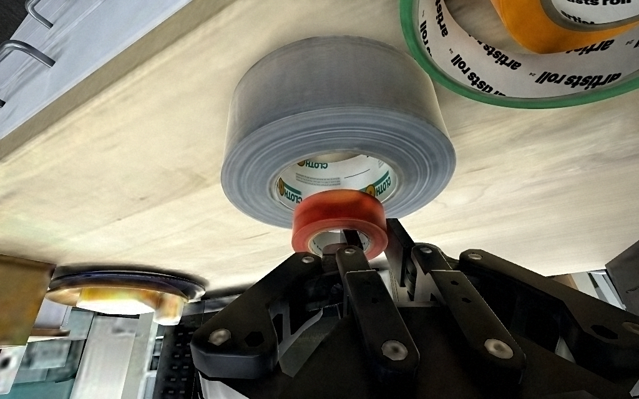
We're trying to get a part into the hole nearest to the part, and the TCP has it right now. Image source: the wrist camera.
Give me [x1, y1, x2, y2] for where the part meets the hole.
[250, 90, 470, 310]
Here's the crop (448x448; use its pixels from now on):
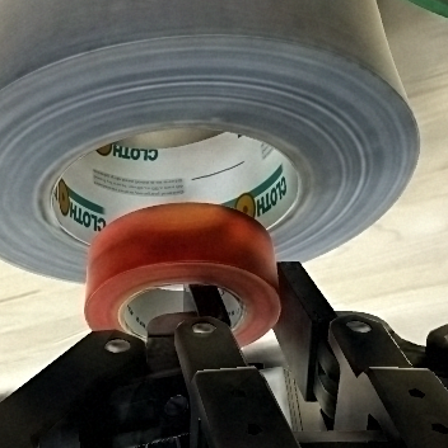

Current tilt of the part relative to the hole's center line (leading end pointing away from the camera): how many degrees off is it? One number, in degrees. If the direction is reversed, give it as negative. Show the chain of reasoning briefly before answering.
Leading end at (180,260)
10 mm back along its center line: (182,289)
If it were straight, that would be at (183,292)
The difference has a component of 2.3 px towards the camera
At about 1.29 px/mm, that's 2.3 / 1.29 = 1.8 mm
Its tail end leans asin(1.8 / 10) = 10° that way, so its leading end points away from the camera
Final answer: 10

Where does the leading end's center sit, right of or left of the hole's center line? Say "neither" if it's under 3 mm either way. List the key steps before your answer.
Leading end at (180,260), hole at (174,204)
Gap along the axis ≈ 18.5 mm
Pushed straight in, it lands at (175,205)
Its miss has a component of 1.0 px right
Scale that way ≈ 3.28 px/mm
Offset = 1.0 / 3.28 = 0.3 mm
Final answer: neither
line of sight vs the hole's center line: 60 degrees
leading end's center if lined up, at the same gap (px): (179,259)
